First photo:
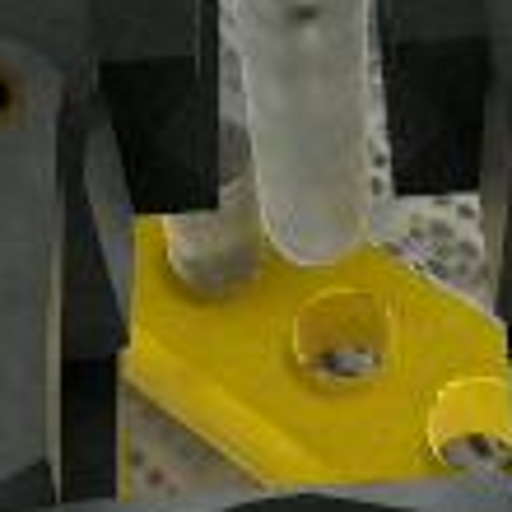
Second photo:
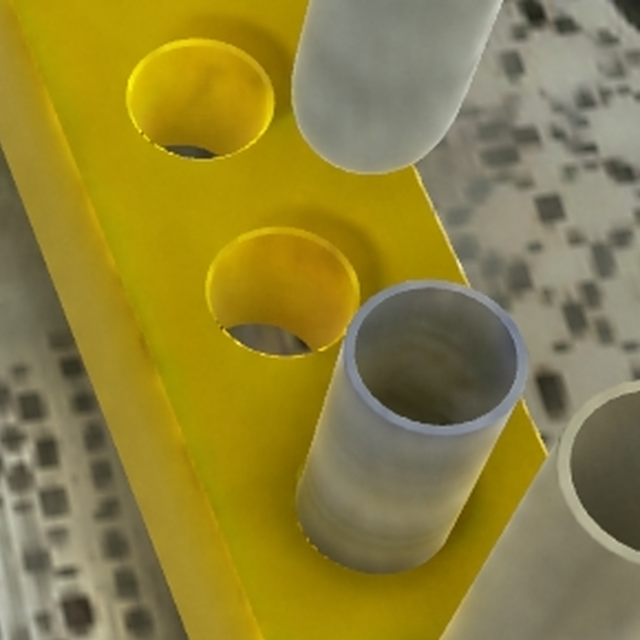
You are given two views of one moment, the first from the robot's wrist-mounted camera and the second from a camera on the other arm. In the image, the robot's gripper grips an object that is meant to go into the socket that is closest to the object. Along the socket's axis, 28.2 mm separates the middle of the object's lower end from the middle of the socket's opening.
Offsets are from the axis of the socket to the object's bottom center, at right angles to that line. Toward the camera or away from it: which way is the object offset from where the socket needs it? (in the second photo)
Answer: Toward
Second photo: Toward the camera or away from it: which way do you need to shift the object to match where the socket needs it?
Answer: Away
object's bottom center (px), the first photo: (317, 232)
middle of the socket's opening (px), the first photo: (343, 331)
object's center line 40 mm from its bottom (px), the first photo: (304, 55)
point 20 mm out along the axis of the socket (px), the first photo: (340, 262)
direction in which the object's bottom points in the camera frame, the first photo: [0.01, 0.69, 0.73]
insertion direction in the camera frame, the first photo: [0.01, 0.70, 0.72]
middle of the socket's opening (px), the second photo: (282, 291)
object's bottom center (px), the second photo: (363, 127)
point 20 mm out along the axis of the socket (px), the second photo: (316, 170)
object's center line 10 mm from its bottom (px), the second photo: (388, 50)
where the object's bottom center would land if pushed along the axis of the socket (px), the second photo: (309, 304)
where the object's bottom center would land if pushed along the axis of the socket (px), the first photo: (323, 333)
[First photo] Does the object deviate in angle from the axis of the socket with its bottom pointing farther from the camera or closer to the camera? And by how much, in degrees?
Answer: farther, 1°
